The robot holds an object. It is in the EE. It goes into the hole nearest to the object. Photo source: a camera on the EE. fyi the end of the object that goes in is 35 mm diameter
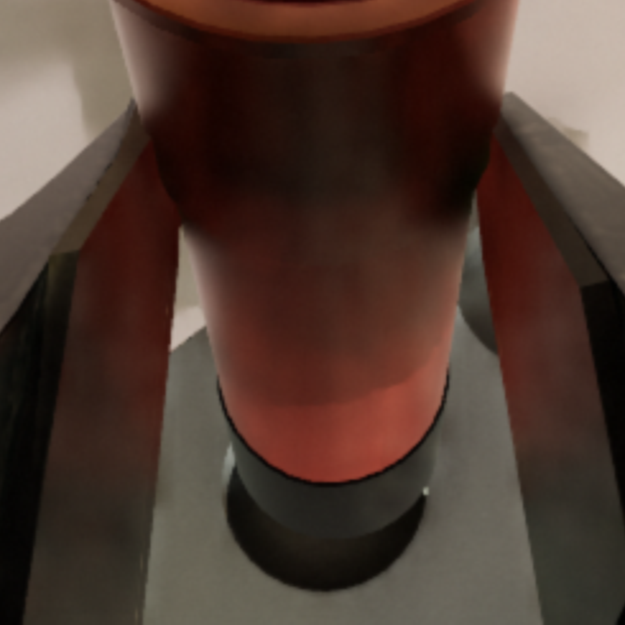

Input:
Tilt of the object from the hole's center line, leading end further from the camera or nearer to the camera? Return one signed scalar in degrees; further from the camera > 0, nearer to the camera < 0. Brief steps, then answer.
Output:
Leading end at (335, 431)
50 mm back along its center line: (329, 279)
If it were straight, that would be at (329, 292)
The difference has a component of 13.2 px further from the camera
At about 6.67 px/mm, that's 13.2 / 6.67 = 2.0 mm
Its back end leans asin(2.0 / 50) = 2° that way, so its leading end points nearer to the camera
Answer: -2
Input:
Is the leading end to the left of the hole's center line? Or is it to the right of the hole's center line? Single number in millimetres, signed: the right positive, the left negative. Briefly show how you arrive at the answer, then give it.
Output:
Leading end at (335, 431), hole at (324, 480)
Gap along the axis ≈ 22.9 mm
Pushed straight in, it lands at (338, 479)
Its miss has a component of 13.9 px to the right
Scale that way ≈ 5.51 px/mm
Offset = 13.9 / 5.51 = 2.5 mm
Answer: 2.5
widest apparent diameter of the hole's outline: 212 px
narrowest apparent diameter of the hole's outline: 204 px
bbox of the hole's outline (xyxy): [221, 380, 427, 591]
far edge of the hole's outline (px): (318, 380)
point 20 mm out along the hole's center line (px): (321, 438)
